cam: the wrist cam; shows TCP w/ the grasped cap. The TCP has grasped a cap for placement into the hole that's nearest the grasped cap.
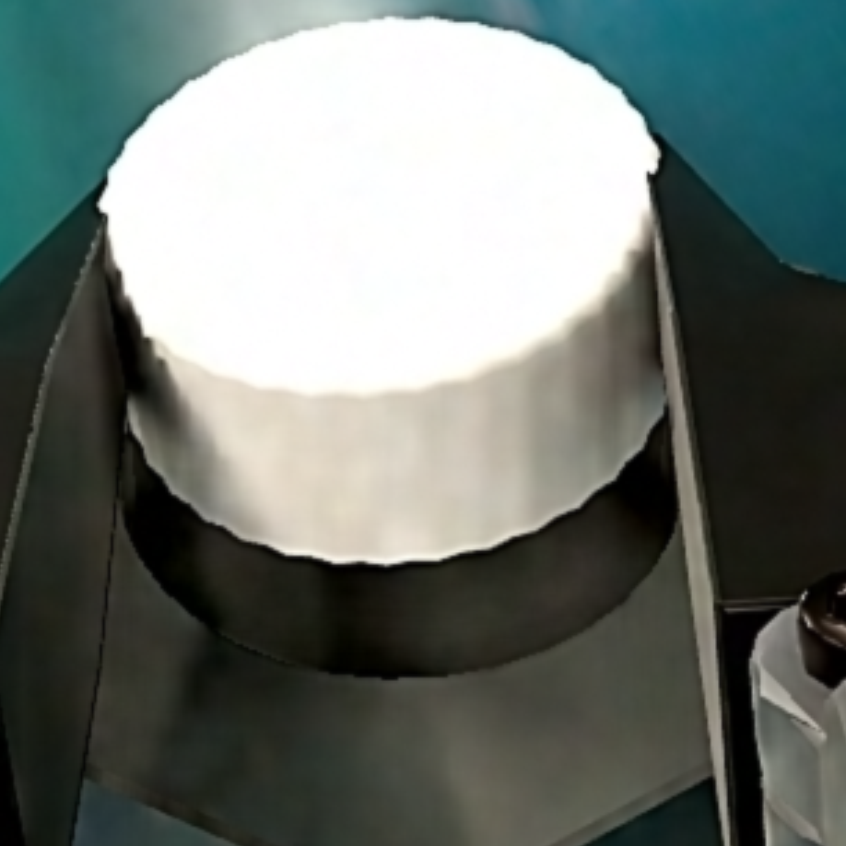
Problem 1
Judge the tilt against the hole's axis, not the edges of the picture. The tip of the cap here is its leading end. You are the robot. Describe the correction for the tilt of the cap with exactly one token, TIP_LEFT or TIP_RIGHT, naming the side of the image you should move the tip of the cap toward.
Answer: TIP_LEFT
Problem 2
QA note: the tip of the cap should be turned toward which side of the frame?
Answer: Left
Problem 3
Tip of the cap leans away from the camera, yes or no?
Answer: Yes
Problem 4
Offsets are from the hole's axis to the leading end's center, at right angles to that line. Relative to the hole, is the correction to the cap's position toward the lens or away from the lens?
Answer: Away from the lens
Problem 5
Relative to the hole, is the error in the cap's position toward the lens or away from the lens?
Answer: Toward the lens
